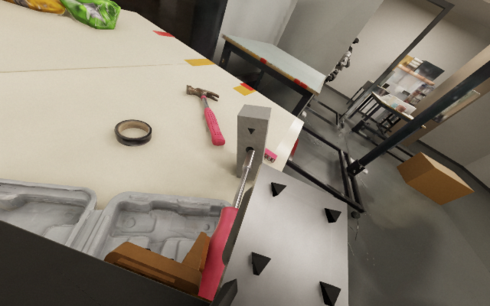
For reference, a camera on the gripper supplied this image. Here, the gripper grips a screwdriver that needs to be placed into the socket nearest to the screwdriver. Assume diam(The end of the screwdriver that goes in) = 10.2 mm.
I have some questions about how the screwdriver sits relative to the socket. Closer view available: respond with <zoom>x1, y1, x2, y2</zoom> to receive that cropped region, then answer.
<zoom>220, 100, 320, 200</zoom>
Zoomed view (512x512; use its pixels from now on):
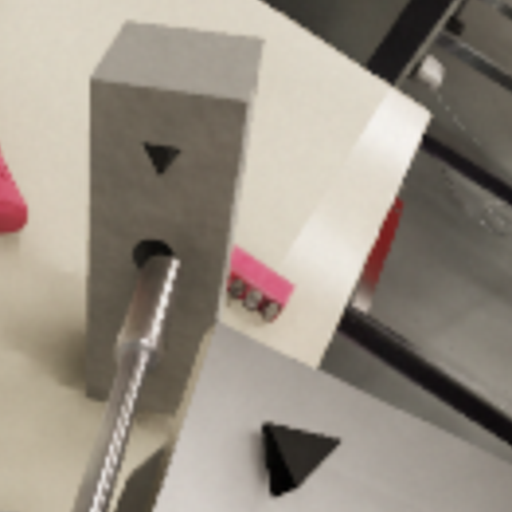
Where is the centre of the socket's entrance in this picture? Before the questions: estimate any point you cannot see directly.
[153, 257]
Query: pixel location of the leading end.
[163, 271]
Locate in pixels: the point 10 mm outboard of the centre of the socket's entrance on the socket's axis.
[145, 280]
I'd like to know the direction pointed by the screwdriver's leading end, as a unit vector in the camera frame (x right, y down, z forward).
[0.21, -0.56, 0.81]
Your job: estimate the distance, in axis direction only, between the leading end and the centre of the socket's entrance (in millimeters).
9 mm
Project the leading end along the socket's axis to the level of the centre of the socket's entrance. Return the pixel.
[169, 251]
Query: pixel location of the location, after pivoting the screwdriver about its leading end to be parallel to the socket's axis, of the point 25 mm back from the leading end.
[141, 338]
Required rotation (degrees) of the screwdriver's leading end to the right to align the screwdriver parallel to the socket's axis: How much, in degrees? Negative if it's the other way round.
0
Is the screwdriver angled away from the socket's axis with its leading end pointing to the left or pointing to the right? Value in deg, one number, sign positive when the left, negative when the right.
0
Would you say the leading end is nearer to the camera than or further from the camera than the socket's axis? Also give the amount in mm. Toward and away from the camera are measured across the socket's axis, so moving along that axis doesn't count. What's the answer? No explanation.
Nearer, 3 mm
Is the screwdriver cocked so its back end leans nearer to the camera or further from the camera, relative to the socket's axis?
Nearer
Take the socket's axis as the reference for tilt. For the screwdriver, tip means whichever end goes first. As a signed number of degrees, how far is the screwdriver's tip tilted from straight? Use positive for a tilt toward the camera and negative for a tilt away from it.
-3°
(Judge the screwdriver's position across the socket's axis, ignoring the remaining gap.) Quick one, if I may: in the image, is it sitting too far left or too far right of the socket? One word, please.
right
